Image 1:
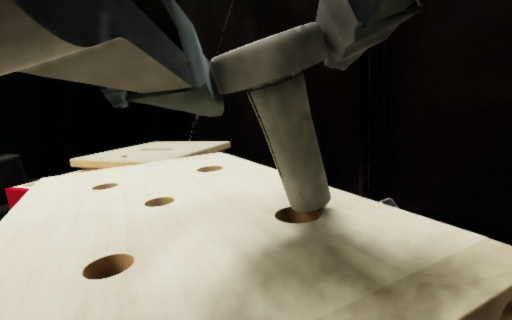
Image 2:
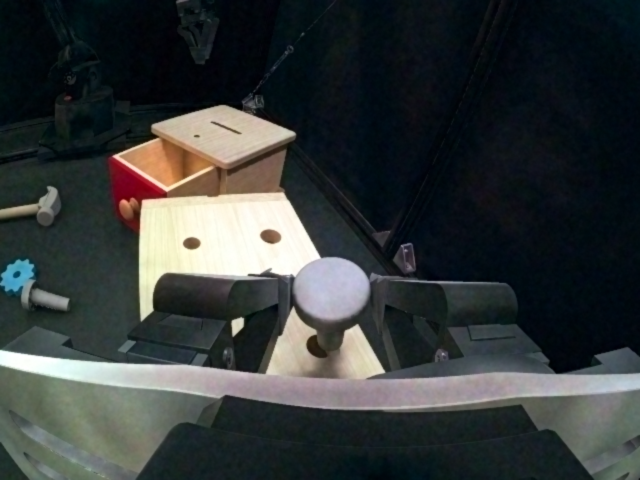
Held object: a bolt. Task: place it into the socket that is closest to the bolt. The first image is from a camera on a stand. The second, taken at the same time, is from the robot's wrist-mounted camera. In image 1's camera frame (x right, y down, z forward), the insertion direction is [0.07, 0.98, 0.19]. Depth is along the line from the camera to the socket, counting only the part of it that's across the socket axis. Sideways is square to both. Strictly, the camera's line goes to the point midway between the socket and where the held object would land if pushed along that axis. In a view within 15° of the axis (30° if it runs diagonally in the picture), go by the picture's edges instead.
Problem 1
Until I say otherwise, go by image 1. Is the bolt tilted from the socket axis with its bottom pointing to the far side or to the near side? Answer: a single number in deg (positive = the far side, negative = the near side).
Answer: 10.7
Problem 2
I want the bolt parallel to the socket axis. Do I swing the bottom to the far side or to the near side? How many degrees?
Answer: near side, 10.7 degrees
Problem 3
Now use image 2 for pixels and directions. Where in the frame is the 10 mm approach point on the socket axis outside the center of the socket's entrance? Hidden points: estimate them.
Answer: (324, 337)
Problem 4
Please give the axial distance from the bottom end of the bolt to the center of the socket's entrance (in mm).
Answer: 3.3 mm
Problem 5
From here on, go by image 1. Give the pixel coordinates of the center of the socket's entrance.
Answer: (297, 214)
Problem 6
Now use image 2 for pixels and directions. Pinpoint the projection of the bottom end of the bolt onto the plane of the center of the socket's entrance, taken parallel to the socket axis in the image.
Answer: (328, 342)
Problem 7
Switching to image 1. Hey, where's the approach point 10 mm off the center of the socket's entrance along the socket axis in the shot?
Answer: (296, 186)
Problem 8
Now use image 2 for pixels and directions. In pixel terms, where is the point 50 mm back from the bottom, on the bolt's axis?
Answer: (331, 292)
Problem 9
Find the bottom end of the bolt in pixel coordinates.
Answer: (330, 340)
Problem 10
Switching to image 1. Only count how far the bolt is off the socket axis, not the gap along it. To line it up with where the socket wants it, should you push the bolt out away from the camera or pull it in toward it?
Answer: Pull in
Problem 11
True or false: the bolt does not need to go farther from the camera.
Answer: True
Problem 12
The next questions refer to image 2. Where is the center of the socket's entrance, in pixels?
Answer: (319, 346)
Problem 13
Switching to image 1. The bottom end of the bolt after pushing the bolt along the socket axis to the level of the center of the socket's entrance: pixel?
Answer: (310, 210)
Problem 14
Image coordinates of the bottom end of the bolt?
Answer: (310, 201)
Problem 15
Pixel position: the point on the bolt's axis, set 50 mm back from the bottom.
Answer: (267, 58)
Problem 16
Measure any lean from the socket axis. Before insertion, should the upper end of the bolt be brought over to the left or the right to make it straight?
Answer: right
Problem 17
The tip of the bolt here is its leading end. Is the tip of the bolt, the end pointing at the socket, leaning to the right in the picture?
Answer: Yes
